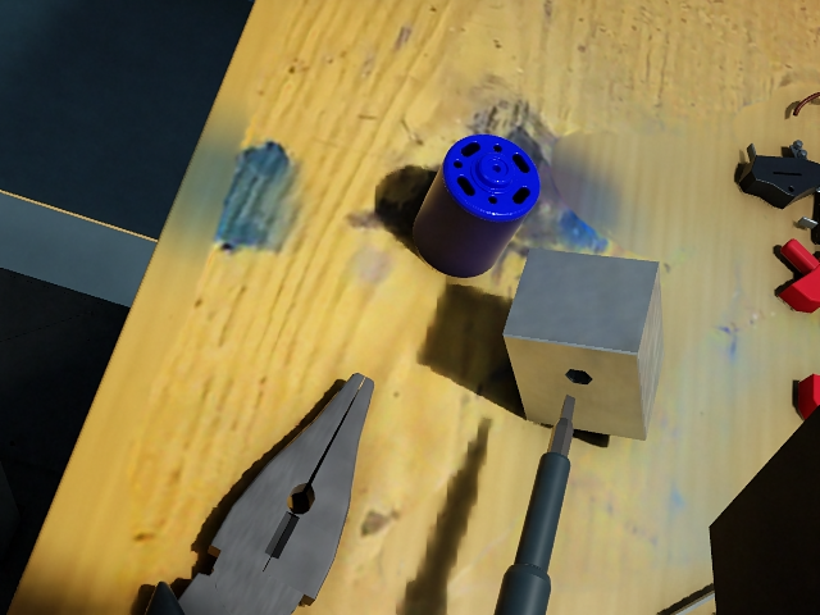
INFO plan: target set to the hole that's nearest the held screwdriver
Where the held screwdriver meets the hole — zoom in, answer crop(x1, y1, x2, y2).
crop(470, 340, 640, 510)
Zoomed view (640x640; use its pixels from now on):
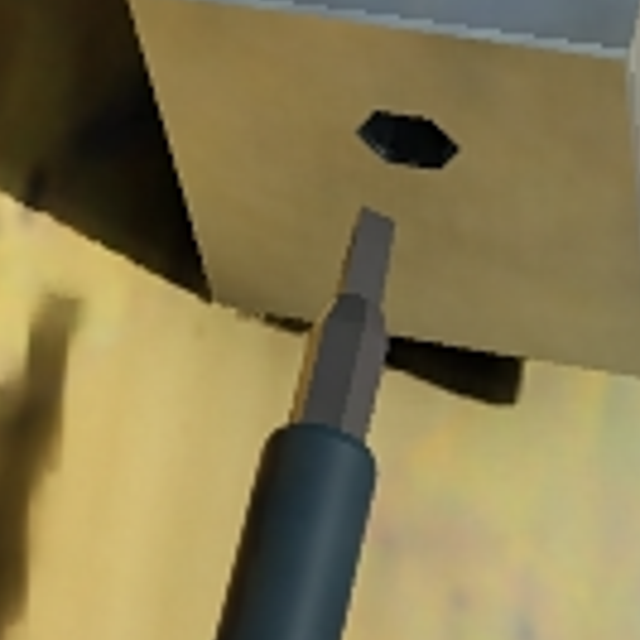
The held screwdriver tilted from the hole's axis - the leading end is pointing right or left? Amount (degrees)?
1 deg left
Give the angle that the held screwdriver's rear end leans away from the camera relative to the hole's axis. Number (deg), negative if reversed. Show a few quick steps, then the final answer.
Leading end at [377, 214]
20 mm back along its center line: [314, 485]
If it were straight, that would be at [303, 494]
The difference has a component of 10.6 px towards the camera
At about 6.71 px/mm, that's 10.6 / 6.71 = 1.6 mm
Its rear end leans asin(1.6 / 20) = 5° that way, so its leading end points away from the camera
Answer: -5
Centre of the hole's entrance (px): [407, 140]
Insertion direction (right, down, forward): [0.31, -0.81, 0.50]
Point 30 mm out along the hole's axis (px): [296, 558]
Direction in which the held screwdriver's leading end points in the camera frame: [0.29, -0.77, 0.57]
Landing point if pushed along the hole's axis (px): [398, 135]
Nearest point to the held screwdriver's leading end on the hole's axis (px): [386, 220]
